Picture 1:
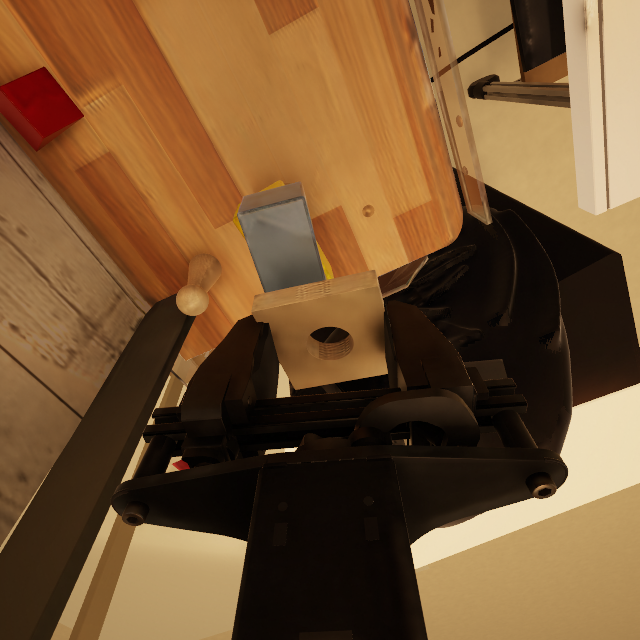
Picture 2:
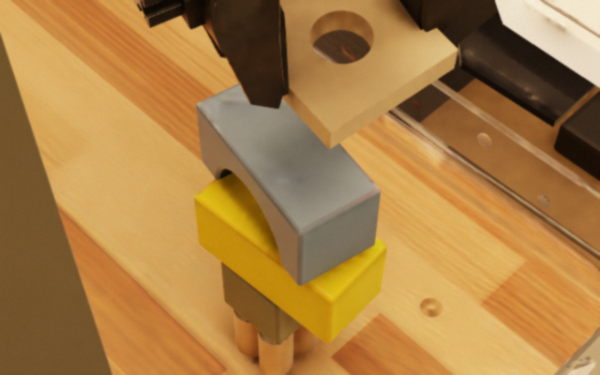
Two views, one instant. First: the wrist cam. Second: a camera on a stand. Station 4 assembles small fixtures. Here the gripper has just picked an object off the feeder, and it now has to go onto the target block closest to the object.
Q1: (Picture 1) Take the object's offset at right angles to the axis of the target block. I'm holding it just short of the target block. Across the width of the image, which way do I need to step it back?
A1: To the left.

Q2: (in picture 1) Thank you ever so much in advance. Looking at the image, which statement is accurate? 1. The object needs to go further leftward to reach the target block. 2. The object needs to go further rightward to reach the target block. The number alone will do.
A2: 1

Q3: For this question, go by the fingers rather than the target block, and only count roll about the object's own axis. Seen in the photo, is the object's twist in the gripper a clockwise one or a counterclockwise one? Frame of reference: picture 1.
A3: It's a counterclockwise twist.

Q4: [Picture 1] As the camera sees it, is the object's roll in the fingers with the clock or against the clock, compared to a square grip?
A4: against the clock

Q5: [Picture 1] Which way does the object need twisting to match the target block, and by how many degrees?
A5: Clockwise, 4°

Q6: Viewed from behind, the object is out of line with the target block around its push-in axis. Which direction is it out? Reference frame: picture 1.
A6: Counterclockwise

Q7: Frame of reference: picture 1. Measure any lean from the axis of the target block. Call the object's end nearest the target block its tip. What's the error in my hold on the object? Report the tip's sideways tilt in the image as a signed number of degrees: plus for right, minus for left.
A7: 6°

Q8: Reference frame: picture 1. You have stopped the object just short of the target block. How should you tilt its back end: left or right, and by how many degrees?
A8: Right, 6°

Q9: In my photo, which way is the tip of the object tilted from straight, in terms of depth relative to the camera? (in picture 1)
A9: Toward the camera

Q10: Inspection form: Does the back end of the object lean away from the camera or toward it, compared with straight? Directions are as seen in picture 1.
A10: The back end leans 9° away from the camera.

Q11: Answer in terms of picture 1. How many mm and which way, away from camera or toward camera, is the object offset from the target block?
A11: 7 mm away from the camera.

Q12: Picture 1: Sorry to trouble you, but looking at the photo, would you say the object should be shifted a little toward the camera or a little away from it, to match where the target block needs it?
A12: toward

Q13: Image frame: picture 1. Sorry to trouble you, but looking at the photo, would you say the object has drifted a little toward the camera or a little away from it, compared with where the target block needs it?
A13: away
